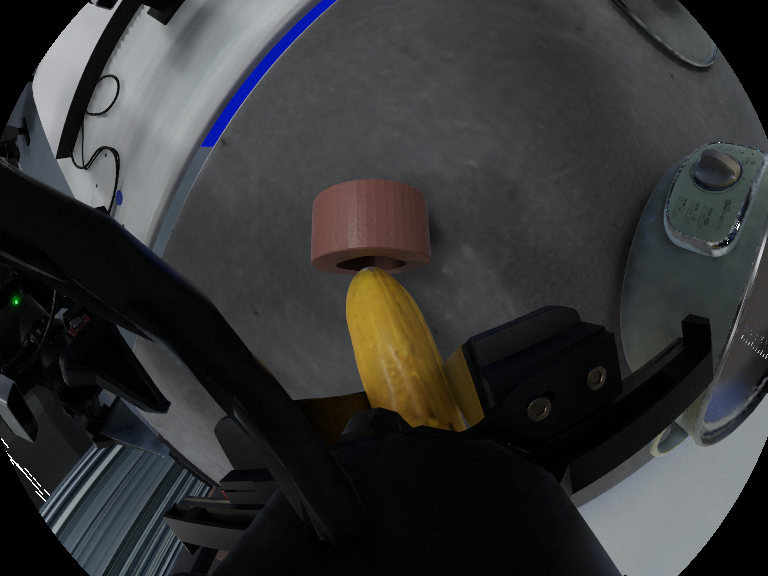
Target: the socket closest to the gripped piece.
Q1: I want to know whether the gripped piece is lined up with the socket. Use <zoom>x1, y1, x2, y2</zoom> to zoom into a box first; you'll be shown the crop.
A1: <zoom>180, 170, 470, 460</zoom>
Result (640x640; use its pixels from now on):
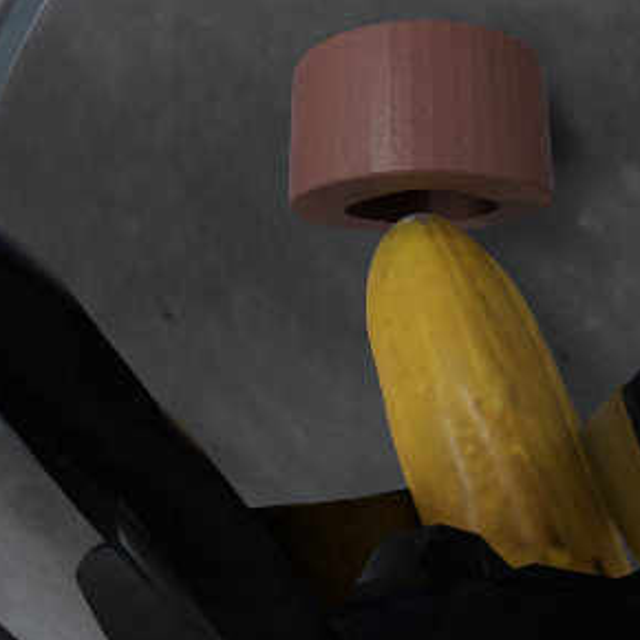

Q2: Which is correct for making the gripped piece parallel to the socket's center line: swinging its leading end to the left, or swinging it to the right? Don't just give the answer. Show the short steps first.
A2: Leading end at (405, 218)
50 mm back along its center line: (489, 434)
If it were straight, that would be at (412, 447)
The difference has a component of 75.9 px to the right
At about 4.76 px/mm, that's 75.9 / 4.76 = 15.9 mm
Its rear end leans asin(15.9 / 50) = 19° that way, so its leading end points to the left
Final answer: right

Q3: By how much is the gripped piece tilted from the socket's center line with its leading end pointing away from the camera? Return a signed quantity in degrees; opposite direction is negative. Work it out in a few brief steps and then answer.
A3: If it were straight, the gripped piece would be seen about 78° from end-on
It's seen about 70° from end-on
Its rear end leans 78 - 70 = 8° nearer to the camera, so its leading end points further from the camera
Final answer: 8
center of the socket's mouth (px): (421, 208)
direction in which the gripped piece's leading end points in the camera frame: [-0.36, -0.90, 0.25]
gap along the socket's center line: 3.1 mm
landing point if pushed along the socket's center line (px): (405, 204)
